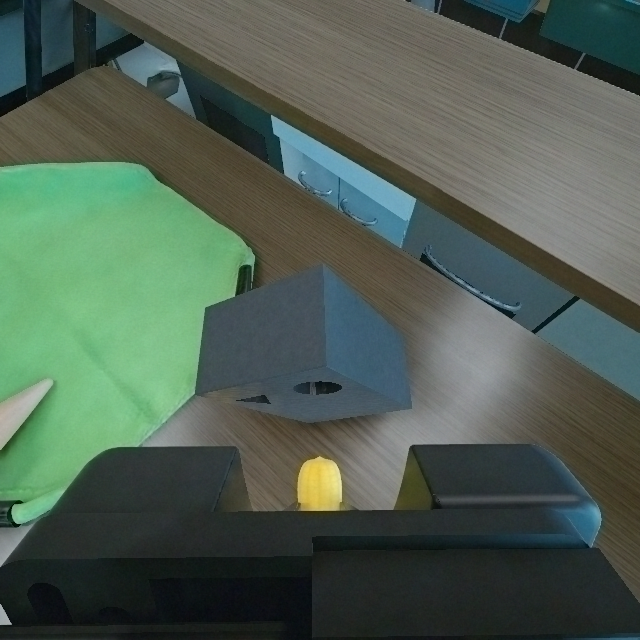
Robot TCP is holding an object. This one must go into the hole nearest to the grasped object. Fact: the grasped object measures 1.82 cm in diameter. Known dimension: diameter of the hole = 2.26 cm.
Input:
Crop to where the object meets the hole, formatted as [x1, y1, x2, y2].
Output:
[260, 350, 460, 550]
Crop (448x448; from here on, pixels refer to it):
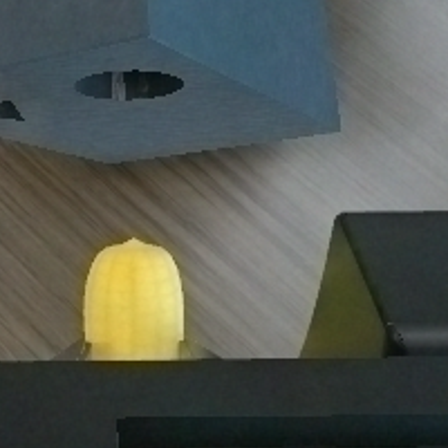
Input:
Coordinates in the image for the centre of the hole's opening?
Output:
(128, 86)
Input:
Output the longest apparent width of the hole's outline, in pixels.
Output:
110 px
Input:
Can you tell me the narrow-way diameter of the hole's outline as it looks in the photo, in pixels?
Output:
29 px
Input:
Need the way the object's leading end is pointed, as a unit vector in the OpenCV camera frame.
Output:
[-0.01, -0.97, 0.23]
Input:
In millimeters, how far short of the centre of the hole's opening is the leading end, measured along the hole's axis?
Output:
29.5 mm
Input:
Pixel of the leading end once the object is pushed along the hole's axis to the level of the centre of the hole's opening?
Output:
(129, 82)
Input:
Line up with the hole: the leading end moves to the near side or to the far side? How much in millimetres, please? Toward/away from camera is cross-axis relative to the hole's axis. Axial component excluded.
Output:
far side, 2.8 mm
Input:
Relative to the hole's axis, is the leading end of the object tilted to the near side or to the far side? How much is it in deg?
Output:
near side, 12.2°
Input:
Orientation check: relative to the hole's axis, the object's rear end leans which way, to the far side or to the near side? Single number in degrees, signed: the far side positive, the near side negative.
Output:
+12.2
